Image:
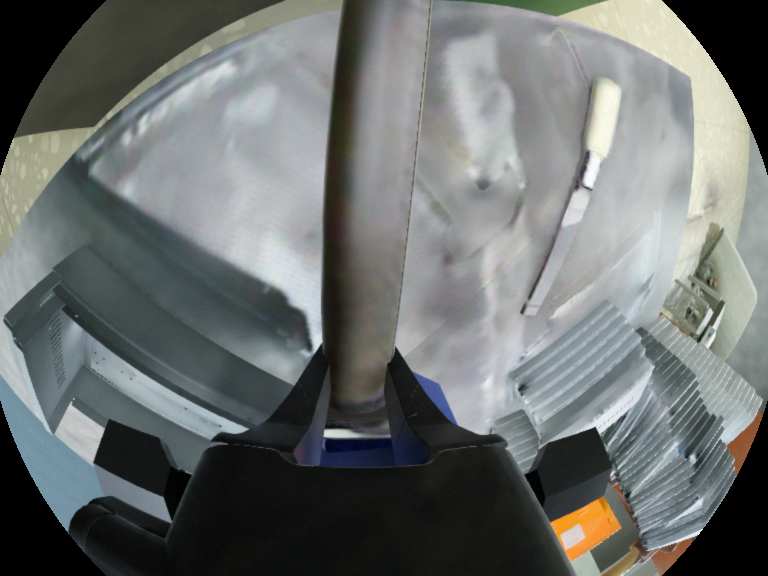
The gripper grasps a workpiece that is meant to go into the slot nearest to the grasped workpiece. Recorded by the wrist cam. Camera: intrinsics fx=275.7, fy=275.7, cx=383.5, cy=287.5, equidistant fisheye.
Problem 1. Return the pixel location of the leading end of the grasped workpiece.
[365, 422]

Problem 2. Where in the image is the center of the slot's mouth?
[374, 428]

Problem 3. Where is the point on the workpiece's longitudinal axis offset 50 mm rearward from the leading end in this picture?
[368, 374]

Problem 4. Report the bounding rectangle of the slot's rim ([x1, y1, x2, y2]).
[320, 404, 431, 453]

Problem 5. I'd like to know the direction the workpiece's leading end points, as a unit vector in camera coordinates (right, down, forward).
[-0.07, 0.83, 0.55]

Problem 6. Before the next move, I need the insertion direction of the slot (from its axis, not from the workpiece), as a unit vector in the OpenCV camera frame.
[-0.08, 0.88, 0.47]

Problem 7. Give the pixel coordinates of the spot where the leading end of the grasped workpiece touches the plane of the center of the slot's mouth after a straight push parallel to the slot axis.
[365, 427]

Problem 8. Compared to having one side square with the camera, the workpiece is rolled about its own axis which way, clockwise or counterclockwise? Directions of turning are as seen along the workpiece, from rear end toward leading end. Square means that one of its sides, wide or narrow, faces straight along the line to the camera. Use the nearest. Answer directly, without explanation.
Counterclockwise

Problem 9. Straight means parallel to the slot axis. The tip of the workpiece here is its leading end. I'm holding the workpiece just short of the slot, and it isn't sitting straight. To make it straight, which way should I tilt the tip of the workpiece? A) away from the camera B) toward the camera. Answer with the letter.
B

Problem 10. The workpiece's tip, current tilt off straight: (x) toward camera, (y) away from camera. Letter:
y

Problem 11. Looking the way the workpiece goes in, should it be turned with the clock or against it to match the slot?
Against it

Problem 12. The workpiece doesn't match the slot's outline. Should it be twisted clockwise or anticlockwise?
anticlockwise

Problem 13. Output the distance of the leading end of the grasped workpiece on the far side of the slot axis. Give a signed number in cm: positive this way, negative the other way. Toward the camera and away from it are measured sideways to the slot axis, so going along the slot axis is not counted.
0.0
